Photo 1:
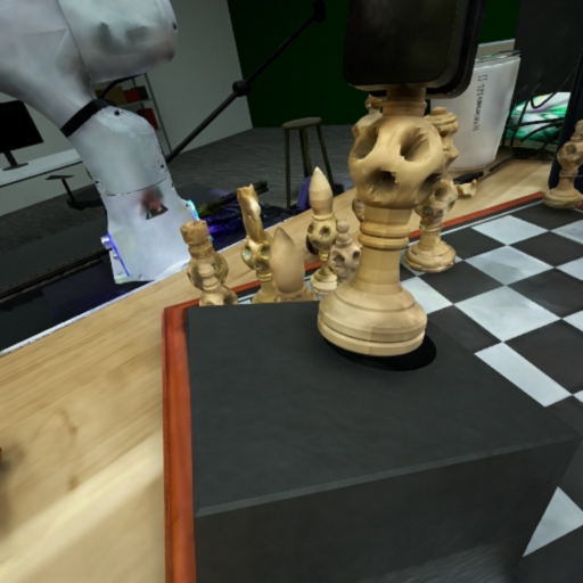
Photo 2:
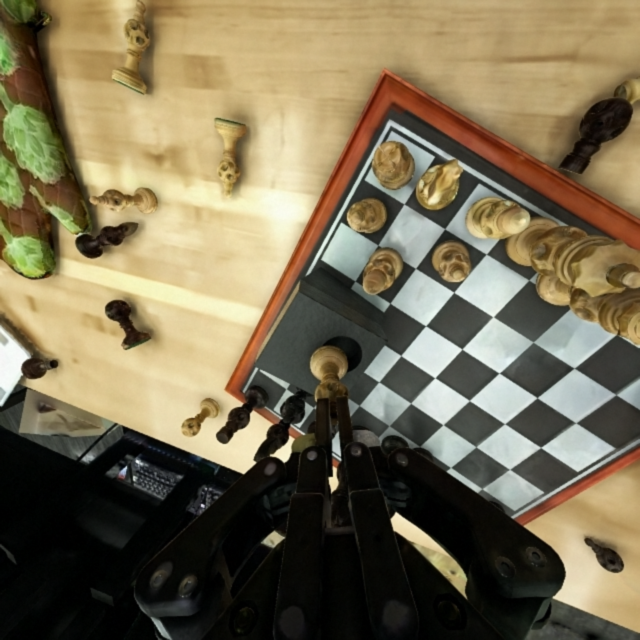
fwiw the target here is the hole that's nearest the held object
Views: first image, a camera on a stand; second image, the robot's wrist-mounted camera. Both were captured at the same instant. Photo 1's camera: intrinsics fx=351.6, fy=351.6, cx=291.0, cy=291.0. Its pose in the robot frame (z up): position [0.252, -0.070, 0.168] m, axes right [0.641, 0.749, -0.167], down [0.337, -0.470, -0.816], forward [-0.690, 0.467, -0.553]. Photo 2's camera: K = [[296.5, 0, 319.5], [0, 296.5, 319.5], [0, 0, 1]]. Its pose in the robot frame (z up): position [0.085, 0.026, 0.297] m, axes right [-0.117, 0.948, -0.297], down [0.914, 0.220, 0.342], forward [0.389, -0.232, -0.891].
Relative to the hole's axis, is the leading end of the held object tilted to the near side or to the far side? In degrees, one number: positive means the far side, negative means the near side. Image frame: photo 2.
2
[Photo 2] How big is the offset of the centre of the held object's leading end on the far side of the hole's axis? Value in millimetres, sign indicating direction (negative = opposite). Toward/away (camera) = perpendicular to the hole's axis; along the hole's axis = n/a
0.4
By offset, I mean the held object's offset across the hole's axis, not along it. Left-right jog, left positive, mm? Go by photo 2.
-9.8 mm
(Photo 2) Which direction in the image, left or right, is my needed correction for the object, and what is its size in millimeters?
Right, 9.8 mm
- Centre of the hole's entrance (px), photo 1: (377, 337)
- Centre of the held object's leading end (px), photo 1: (368, 330)
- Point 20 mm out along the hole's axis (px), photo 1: (389, 276)
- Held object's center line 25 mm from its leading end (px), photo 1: (380, 241)
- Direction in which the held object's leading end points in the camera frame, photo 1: [-0.04, 0.93, 0.36]
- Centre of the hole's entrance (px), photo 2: (340, 355)
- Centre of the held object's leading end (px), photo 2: (328, 361)
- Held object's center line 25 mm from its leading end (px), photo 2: (330, 379)
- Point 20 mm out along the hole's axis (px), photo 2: (342, 369)
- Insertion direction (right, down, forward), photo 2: [-0.01, -0.39, 0.92]
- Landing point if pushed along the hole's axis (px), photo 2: (328, 357)
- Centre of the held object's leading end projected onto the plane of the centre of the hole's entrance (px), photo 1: (364, 351)
